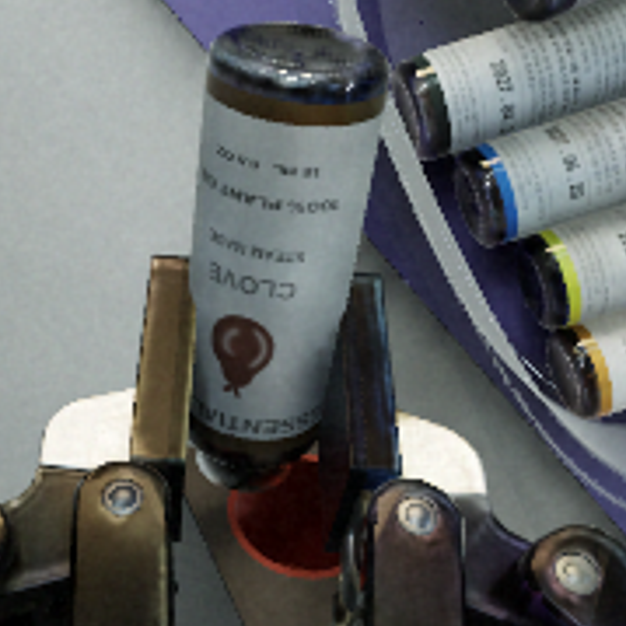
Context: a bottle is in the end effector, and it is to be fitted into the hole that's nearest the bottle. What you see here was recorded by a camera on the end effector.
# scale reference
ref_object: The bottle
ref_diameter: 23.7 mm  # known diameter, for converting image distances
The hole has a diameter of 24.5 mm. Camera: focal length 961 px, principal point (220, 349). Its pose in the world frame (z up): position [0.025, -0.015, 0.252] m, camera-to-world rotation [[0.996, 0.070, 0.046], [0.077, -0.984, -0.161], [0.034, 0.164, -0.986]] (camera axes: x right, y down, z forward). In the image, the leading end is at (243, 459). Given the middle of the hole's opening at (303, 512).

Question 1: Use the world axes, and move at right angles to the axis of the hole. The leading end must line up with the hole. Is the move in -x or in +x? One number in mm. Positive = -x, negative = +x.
-12
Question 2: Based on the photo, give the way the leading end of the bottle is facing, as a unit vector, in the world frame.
[-0.01, -0.90, -0.43]
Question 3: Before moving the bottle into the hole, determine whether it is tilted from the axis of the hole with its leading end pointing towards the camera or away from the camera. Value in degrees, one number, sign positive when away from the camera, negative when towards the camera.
-9
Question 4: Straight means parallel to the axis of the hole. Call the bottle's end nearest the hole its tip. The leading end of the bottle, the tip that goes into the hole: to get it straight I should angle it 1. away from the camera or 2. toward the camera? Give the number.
1
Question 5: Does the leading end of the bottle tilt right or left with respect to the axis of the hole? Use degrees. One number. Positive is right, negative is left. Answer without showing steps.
1
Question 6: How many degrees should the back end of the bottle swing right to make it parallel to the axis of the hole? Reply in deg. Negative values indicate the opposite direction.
1
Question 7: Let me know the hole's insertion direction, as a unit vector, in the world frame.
[0.00, -0.82, -0.57]
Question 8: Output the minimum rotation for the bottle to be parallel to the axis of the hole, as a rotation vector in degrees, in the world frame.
[9, 0, 0]
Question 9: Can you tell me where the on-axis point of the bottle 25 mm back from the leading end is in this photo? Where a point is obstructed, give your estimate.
(260, 337)
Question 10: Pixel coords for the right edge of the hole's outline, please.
(371, 526)
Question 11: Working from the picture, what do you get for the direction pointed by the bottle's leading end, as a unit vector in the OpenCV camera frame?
[-0.09, 0.82, 0.57]
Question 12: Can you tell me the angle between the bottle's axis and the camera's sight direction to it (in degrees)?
49
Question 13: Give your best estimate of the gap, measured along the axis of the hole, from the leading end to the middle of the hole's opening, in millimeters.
14
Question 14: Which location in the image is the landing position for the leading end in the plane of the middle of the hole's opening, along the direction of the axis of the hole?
(236, 508)
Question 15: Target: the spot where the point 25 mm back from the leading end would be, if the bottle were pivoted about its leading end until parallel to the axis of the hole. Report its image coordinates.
(260, 353)
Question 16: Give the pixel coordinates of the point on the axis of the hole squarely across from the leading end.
(315, 463)
